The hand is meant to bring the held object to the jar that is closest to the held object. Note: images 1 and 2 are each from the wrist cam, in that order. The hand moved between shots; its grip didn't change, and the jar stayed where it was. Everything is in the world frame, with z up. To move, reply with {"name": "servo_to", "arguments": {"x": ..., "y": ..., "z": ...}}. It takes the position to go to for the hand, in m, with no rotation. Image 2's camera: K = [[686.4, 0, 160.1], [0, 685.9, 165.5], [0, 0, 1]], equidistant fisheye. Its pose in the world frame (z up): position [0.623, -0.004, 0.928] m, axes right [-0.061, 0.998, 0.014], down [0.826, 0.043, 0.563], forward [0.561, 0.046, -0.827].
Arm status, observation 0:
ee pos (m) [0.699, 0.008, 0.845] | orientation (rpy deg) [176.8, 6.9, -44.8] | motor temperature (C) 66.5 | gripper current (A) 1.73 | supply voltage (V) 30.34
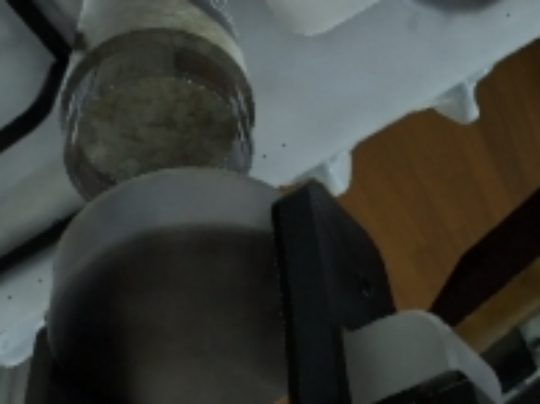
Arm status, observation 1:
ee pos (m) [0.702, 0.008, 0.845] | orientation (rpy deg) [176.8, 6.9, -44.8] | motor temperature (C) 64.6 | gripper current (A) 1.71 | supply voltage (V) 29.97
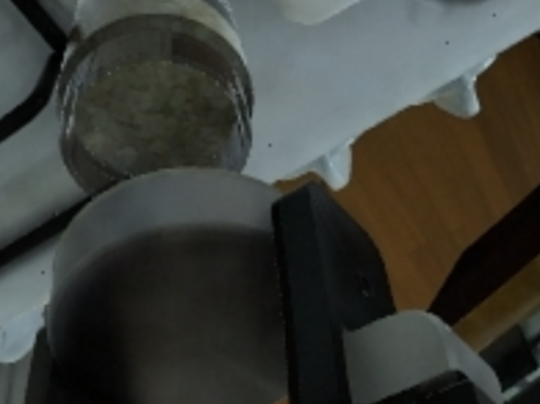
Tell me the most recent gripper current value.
1.71 A
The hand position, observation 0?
[0.699, 0.008, 0.845]
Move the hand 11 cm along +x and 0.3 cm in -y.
{"name": "servo_to", "arguments": {"x": 0.812, "y": 0.005, "z": 0.845}}
